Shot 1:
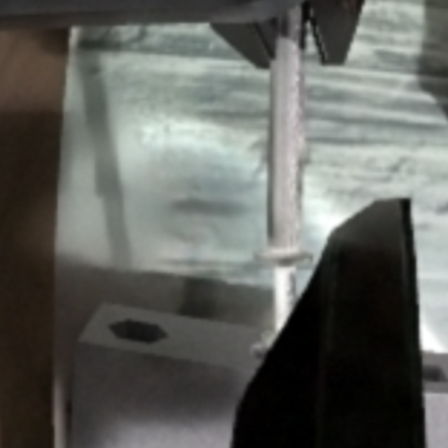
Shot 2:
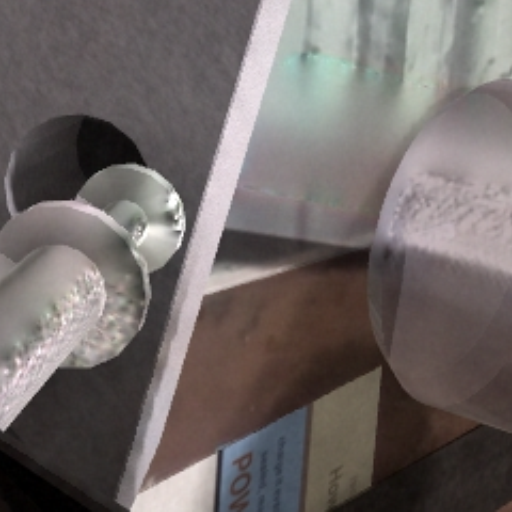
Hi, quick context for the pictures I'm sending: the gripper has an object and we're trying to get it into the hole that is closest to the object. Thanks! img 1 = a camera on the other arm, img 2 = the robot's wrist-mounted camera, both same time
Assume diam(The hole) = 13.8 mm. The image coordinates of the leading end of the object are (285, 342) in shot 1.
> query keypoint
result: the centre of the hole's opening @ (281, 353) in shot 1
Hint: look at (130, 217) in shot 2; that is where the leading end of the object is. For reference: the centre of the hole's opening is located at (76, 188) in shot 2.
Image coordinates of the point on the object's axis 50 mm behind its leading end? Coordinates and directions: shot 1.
(287, 97)
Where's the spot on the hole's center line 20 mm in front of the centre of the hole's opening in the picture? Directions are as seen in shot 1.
(295, 265)
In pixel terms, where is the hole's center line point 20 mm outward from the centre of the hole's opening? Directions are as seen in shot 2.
(23, 225)
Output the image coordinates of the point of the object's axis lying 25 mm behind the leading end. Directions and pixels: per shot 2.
(33, 317)
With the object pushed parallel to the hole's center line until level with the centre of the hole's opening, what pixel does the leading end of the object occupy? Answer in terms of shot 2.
(139, 208)
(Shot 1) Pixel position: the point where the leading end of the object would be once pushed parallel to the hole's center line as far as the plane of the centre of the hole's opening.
(281, 364)
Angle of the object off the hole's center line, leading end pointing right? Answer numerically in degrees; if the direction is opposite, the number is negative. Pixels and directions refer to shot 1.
9
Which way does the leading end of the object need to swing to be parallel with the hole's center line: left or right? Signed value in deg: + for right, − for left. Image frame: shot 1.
-9
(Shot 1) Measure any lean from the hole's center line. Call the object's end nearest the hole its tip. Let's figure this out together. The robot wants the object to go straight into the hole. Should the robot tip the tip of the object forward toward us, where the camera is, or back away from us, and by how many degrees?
Back away from us, 4 degrees.
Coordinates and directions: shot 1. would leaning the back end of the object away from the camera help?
no
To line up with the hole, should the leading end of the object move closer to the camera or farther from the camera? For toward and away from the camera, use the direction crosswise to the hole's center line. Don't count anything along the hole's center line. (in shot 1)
Farther
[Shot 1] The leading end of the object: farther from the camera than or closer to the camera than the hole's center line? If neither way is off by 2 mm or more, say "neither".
Closer
